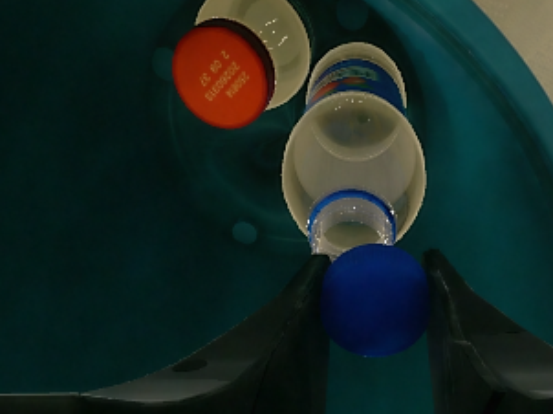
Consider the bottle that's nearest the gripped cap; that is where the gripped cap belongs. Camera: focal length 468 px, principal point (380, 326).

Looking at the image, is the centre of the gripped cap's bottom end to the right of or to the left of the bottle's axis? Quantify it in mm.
Right, 7.3 mm
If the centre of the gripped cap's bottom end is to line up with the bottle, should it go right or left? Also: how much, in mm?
Left, 7.3 mm
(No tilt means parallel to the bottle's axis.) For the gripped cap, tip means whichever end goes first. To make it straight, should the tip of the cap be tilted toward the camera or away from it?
The tip should be tilted 3.5° toward the camera.
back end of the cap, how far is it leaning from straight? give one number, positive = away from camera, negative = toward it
-3.5°
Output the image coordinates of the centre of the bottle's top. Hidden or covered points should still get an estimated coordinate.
(351, 252)
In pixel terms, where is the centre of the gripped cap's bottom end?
(375, 291)
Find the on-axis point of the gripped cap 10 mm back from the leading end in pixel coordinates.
(375, 310)
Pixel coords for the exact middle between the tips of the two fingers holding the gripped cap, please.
(375, 245)
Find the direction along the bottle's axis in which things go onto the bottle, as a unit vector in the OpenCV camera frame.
[-0.03, -0.62, 0.78]
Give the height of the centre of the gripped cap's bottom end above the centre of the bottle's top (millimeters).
23.2 mm
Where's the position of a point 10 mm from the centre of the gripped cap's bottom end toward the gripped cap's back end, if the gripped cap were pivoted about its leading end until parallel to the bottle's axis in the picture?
(376, 312)
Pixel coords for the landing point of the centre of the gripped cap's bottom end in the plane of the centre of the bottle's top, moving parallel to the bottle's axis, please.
(373, 251)
